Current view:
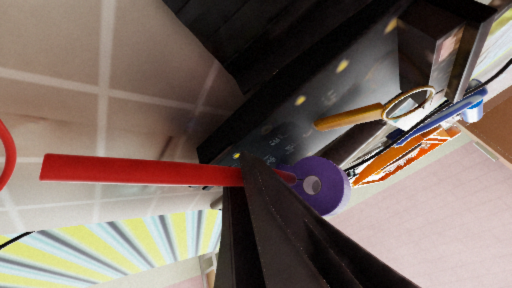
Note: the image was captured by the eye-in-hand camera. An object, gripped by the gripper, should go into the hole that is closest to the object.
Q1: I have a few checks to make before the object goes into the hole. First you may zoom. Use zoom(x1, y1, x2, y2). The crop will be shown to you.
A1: zoom(280, 120, 380, 220)
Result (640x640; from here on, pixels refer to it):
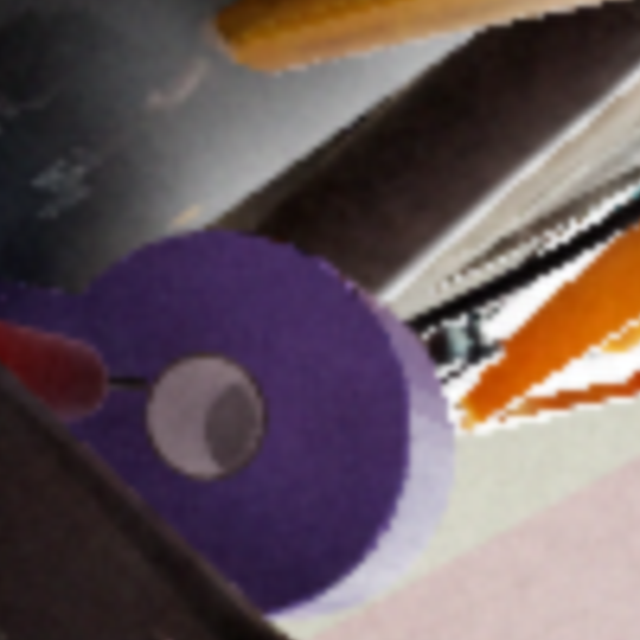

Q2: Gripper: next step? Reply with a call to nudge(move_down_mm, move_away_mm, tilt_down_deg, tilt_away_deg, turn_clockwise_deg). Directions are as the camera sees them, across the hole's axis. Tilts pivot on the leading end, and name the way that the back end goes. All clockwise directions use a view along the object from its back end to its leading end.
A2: nudge(1.4, -5.6, -7, -3, 0)

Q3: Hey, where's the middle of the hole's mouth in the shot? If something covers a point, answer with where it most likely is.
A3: (204, 416)

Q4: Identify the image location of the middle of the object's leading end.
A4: (147, 383)

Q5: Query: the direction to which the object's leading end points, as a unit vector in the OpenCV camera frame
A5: [0.66, 0.16, 0.73]

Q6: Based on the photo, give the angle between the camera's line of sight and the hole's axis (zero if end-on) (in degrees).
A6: 21.4 degrees

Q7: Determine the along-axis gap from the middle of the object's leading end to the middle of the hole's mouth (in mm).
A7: 1.9 mm

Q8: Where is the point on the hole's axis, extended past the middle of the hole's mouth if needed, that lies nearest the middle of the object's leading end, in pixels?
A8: (196, 413)

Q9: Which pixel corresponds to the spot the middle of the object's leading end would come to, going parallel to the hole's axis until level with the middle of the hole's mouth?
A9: (155, 386)

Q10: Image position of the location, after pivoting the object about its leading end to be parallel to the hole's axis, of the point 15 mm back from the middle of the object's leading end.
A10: (80, 362)
